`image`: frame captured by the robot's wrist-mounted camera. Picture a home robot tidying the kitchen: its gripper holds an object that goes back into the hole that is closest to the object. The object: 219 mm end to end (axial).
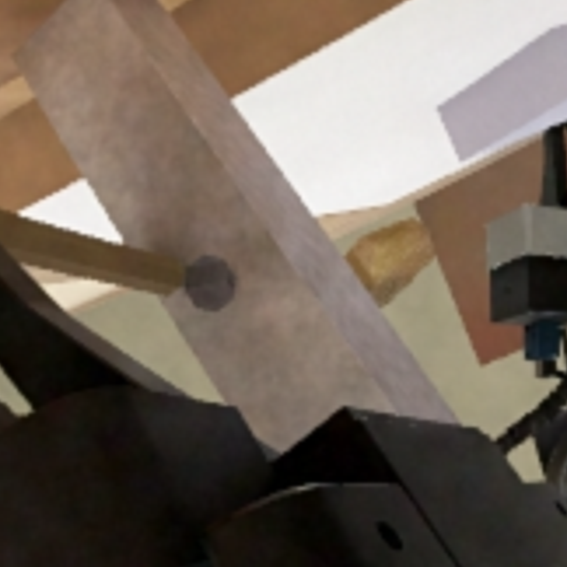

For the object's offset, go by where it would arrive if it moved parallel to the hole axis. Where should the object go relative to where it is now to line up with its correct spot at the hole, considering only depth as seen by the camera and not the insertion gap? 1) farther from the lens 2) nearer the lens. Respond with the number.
2
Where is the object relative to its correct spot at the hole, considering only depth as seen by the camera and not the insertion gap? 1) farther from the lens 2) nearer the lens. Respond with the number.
1
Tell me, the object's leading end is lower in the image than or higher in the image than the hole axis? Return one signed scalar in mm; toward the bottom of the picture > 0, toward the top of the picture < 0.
-3.4
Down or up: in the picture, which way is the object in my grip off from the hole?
up
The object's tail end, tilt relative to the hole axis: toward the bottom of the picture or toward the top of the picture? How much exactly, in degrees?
up, 13°
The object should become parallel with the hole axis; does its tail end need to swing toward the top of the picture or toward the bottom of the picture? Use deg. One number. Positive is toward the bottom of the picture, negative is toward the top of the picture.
13
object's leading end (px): [166, 276]
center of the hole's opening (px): [209, 283]
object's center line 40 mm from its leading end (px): [51, 247]
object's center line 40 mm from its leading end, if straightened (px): [58, 293]
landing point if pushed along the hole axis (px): [170, 275]
